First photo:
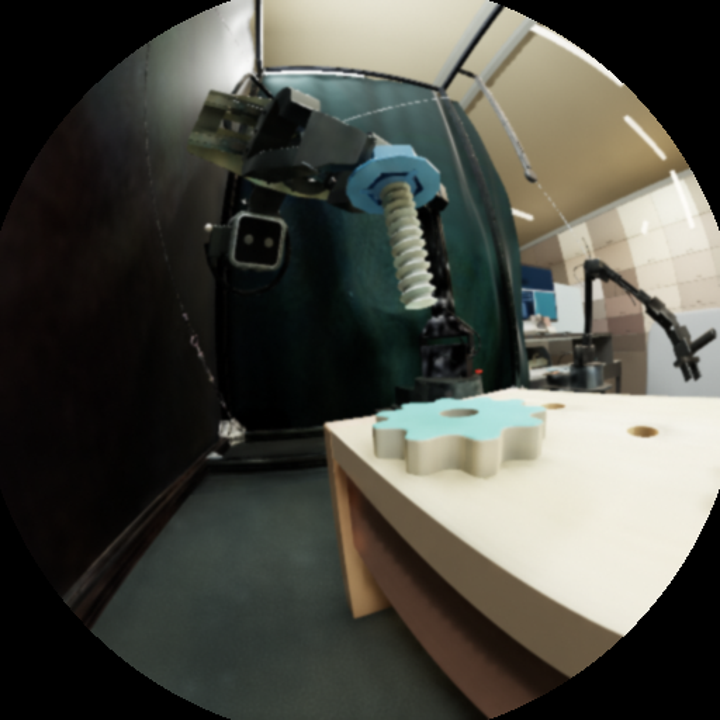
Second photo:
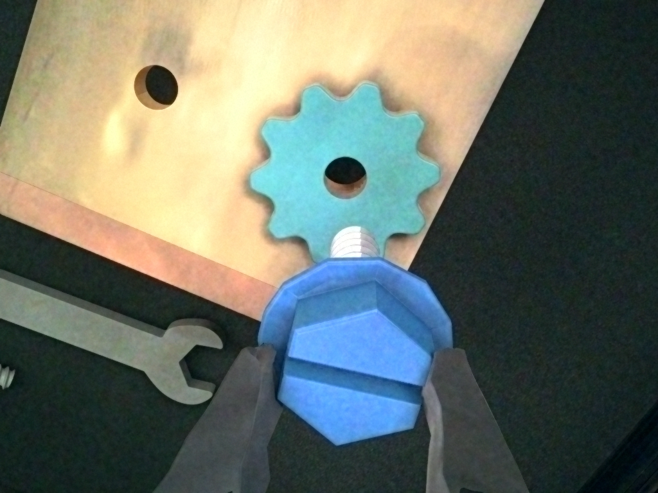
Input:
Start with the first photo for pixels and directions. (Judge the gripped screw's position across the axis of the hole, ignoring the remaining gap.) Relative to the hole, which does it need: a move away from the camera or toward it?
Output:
toward
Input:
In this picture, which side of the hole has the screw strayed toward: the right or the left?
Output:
It has strayed toward the left.
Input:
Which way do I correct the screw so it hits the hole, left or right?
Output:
right
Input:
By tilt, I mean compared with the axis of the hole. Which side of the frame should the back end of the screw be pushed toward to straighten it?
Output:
Right
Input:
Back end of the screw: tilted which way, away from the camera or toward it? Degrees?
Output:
Away from the camera, 2°
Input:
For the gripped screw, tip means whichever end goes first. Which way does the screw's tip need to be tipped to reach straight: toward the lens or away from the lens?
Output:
Away from the lens, by 2°.
